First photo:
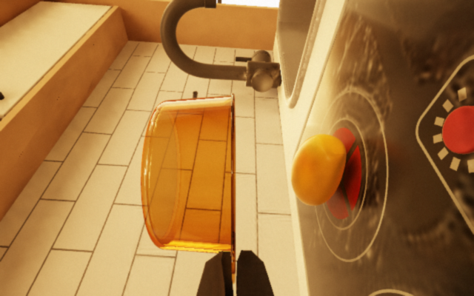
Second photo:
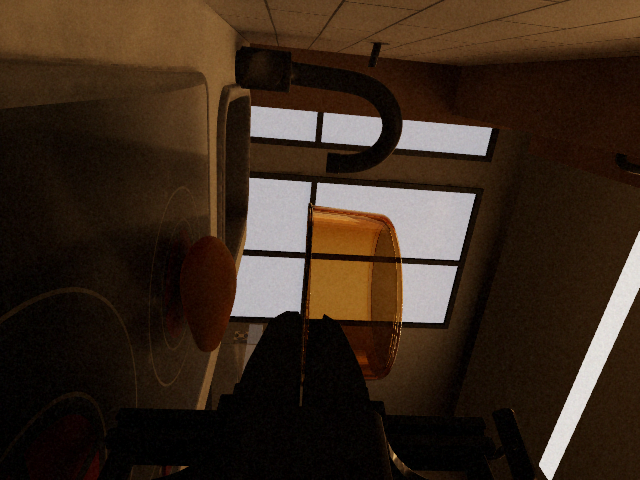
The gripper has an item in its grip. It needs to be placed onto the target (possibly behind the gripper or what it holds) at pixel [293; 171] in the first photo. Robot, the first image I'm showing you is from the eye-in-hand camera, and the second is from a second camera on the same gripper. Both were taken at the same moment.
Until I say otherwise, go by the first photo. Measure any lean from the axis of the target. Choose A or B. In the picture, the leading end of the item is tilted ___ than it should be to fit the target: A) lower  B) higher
B
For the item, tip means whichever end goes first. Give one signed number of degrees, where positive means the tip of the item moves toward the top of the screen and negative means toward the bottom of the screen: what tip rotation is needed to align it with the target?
-4
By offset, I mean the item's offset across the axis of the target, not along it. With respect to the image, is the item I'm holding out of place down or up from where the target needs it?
down
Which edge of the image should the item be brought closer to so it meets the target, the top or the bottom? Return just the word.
top
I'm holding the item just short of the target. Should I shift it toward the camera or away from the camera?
I should shift it away from the camera.
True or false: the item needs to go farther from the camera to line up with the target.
True
